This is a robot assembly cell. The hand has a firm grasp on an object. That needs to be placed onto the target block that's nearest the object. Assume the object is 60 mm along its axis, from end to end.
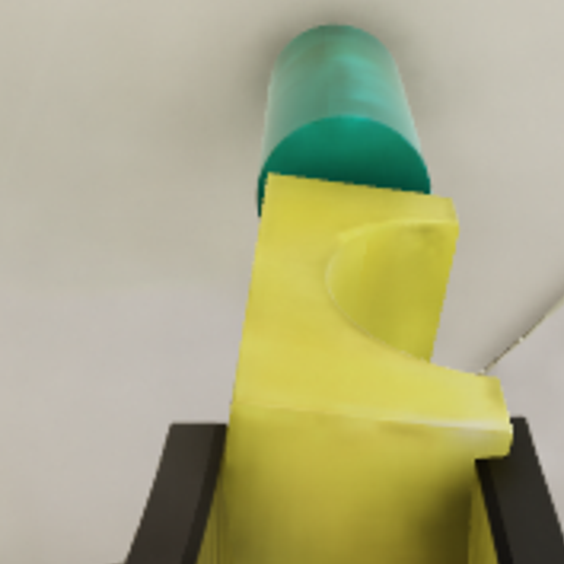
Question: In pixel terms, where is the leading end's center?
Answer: (347, 266)

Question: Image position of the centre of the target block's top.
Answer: (344, 200)

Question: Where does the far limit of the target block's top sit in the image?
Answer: (349, 278)

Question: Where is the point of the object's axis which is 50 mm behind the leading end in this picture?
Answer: (352, 463)

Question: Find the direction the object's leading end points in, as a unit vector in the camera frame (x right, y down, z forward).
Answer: [-0.04, -0.38, 0.92]

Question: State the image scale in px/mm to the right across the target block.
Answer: 6.3

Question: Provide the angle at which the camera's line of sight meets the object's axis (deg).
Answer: 28 degrees

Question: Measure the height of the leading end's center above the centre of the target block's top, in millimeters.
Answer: 3.0 mm

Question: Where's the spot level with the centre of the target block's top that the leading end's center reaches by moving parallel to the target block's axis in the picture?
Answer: (347, 258)

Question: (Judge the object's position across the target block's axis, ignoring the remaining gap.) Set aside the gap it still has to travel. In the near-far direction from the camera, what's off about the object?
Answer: It's too far from the camera.

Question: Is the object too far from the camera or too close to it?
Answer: Too far from the camera, by 10.4 mm.

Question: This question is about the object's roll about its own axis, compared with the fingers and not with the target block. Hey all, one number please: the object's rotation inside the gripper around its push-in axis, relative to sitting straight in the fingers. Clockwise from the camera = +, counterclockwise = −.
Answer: 10°

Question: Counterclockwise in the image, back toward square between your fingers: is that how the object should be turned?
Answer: Yes

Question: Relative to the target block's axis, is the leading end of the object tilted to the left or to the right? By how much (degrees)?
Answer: Right, 1 degree

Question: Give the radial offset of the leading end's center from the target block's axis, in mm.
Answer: 10.4 mm
